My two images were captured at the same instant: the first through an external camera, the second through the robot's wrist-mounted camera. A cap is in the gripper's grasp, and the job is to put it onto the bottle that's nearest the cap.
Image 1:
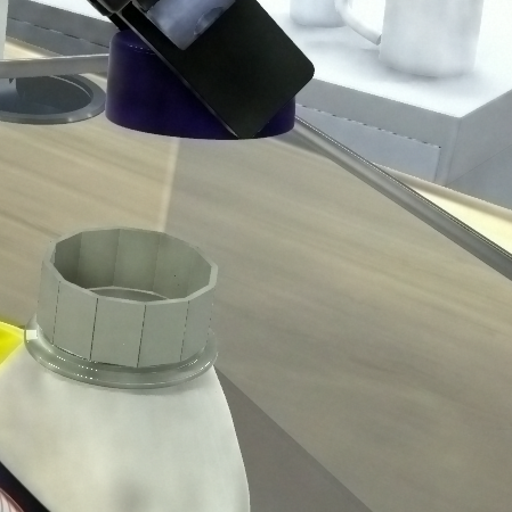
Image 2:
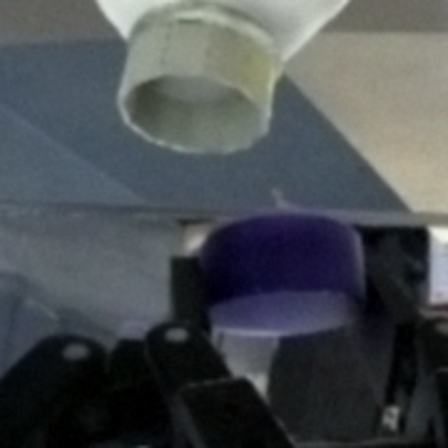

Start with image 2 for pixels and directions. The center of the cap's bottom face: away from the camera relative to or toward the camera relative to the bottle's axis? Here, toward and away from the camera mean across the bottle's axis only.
away
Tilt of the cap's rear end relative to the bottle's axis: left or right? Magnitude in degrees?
right, 9 degrees
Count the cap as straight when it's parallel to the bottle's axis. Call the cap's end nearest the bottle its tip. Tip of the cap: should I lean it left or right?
Right.
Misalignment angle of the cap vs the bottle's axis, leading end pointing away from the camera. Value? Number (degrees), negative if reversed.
+1
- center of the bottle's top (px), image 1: (132, 263)
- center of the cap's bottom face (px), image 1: (199, 120)
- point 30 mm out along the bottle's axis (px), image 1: (149, 128)
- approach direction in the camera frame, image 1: [-0.15, 0.91, 0.38]
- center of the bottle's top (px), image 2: (193, 116)
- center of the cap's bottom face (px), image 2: (278, 247)
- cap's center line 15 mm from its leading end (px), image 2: (282, 305)
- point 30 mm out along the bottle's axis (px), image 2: (173, 234)
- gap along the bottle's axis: 22.0 mm
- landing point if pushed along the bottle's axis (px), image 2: (286, 168)
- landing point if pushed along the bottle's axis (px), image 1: (186, 211)
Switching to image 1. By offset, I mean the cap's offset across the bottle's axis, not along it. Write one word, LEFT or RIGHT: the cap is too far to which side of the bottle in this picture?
RIGHT
